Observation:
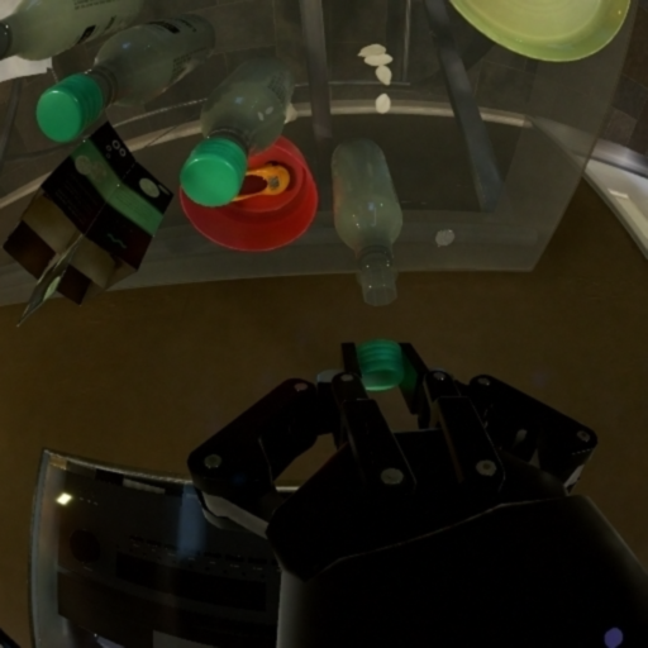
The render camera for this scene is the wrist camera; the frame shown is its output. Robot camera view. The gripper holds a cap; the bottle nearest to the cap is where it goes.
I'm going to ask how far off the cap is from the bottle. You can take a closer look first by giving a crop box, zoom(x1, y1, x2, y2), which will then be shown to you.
zoom(300, 270, 470, 440)
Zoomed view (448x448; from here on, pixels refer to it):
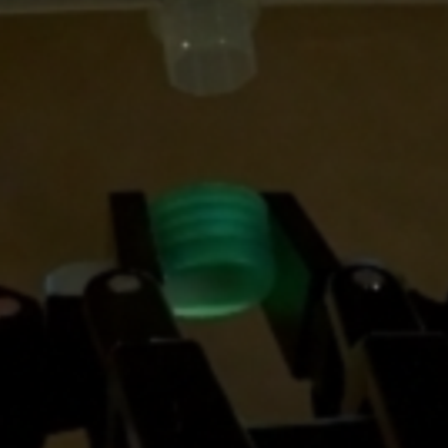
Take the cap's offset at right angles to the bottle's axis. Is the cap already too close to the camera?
No
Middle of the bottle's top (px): (211,68)
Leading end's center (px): (203,215)
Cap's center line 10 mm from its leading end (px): (207,260)
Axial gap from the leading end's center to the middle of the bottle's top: 34.0 mm
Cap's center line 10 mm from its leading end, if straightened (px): (207,261)
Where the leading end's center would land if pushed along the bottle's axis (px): (188,78)
